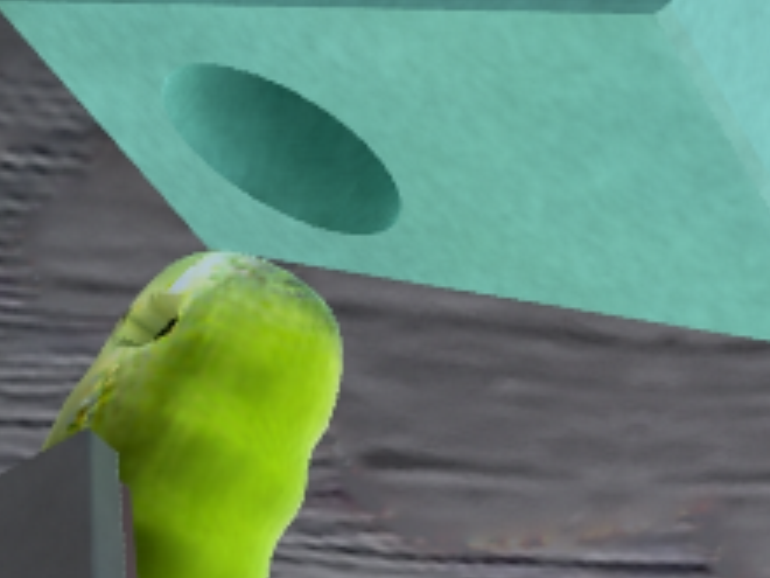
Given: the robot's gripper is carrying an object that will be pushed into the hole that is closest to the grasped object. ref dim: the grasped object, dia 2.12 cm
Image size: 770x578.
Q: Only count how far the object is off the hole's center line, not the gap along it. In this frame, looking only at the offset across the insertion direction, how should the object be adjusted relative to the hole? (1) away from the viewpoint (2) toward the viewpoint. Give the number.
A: 1
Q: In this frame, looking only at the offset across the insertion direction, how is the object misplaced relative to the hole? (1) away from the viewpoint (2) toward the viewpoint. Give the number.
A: 2
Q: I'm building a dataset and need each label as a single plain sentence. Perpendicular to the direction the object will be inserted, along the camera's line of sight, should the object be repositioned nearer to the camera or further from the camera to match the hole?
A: It should be repositioned further from the camera.
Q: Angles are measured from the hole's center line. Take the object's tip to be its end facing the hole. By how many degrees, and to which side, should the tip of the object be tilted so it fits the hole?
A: 5° to the right
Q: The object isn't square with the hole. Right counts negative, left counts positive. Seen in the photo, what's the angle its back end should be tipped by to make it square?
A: 5°
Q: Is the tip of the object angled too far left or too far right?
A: Too far left
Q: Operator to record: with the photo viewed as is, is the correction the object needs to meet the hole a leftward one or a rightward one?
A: Leftward
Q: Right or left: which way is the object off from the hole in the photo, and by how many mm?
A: Right, 5.0 mm
